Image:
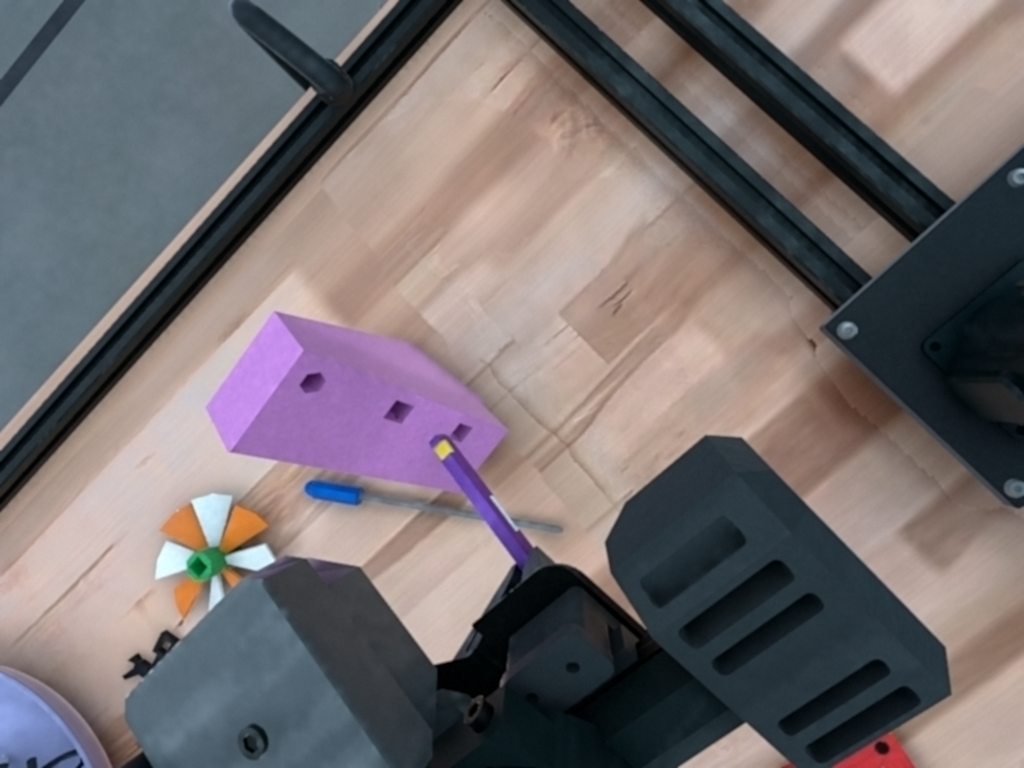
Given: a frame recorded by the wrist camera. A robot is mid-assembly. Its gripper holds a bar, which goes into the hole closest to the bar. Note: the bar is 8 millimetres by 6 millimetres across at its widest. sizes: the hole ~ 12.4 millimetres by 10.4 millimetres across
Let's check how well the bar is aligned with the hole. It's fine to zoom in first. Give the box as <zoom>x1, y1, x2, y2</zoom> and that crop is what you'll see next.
<zoom>340, 350, 500, 510</zoom>
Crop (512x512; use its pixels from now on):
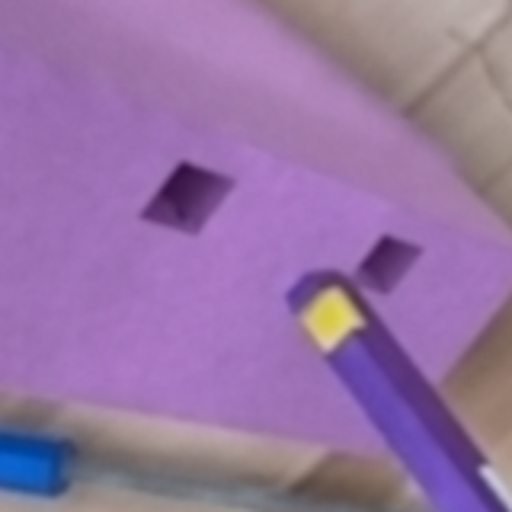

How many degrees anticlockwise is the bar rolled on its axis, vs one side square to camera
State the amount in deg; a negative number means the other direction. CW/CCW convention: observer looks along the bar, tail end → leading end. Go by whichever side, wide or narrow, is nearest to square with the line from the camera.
30

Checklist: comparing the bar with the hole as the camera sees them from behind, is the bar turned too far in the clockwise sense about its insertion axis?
No

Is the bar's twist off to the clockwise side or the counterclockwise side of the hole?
counterclockwise

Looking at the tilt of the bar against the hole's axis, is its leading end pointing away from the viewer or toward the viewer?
toward

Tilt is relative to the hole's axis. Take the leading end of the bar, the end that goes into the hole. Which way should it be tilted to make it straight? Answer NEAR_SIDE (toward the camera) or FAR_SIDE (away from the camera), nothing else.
FAR_SIDE

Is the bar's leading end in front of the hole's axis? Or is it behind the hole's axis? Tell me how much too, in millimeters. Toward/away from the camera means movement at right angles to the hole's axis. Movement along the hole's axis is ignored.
4.0 mm in front

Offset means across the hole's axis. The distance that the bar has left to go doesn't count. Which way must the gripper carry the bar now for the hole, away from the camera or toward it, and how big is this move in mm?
Away from the camera, 4.0 mm.
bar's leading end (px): [308, 279]
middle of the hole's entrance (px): [188, 198]
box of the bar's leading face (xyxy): [278, 263, 338, 296]
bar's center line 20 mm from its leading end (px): [398, 399]
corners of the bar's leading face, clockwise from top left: [304, 268], [338, 263], [312, 291], [278, 296]
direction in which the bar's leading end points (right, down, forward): [-0.61, -0.73, 0.31]
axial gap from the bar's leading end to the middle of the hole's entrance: 26.7 mm
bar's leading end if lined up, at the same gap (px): [289, 318]
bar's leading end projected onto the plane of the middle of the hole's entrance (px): [205, 161]
